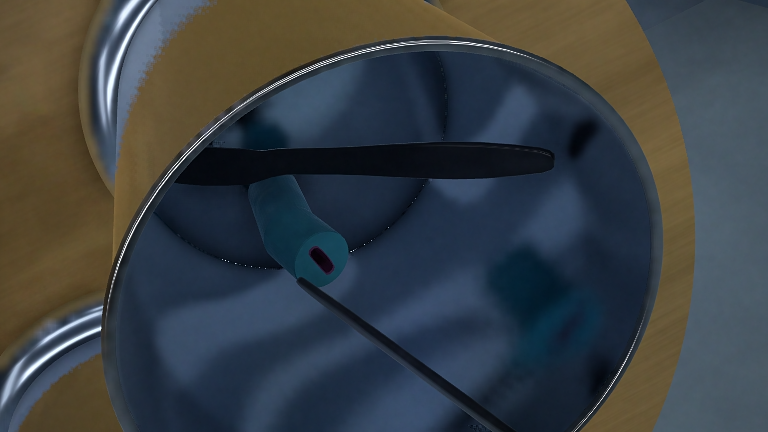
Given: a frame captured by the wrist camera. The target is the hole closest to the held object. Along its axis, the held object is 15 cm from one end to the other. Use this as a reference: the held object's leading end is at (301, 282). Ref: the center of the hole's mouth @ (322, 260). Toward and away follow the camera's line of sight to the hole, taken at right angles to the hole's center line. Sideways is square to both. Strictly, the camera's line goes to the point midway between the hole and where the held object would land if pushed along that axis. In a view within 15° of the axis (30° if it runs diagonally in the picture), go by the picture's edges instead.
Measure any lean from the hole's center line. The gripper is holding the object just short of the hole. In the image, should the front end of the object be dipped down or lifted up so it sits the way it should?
up

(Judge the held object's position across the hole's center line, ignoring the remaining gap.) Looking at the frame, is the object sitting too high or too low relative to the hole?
Too low

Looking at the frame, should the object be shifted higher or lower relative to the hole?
Higher

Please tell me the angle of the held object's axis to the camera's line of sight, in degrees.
39°

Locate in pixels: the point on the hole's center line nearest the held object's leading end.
(338, 273)

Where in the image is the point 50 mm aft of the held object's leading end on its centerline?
(400, 354)

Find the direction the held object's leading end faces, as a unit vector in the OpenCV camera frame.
[-0.59, -0.31, 0.74]

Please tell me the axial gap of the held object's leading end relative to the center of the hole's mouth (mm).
10.3 mm

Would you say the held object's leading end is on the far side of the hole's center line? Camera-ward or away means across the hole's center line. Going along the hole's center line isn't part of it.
No

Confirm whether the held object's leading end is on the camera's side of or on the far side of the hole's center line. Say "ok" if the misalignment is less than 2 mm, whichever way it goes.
Camera's side

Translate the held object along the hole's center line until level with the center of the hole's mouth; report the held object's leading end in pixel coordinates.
(286, 268)

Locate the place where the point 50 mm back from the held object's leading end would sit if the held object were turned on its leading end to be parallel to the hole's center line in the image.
(393, 366)
